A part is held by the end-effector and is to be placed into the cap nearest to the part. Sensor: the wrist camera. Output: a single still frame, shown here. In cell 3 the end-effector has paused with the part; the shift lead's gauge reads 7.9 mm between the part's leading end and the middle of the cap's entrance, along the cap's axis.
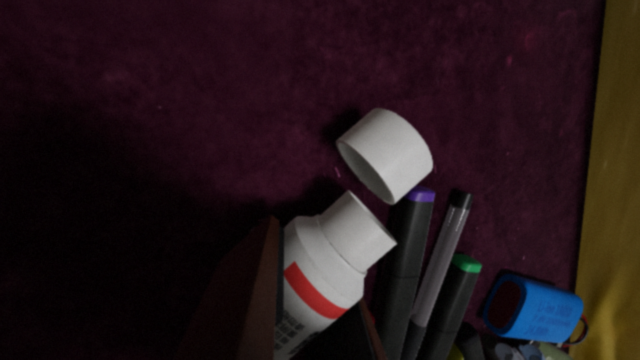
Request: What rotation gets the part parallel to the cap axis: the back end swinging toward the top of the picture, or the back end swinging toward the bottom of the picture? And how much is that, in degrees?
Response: 1 degree up

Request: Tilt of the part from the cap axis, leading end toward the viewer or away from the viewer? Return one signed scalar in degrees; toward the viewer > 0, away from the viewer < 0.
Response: 10

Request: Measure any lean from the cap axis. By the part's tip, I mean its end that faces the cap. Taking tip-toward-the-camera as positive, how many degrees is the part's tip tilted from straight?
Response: 10 degrees

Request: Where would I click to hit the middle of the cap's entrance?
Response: [363, 172]

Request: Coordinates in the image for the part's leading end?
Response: [372, 215]

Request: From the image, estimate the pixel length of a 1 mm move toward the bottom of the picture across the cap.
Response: 2.8

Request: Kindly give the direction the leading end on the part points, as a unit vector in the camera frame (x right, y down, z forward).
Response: [0.73, -0.68, -0.11]

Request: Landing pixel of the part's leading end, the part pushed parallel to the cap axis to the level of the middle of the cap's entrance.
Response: [388, 201]
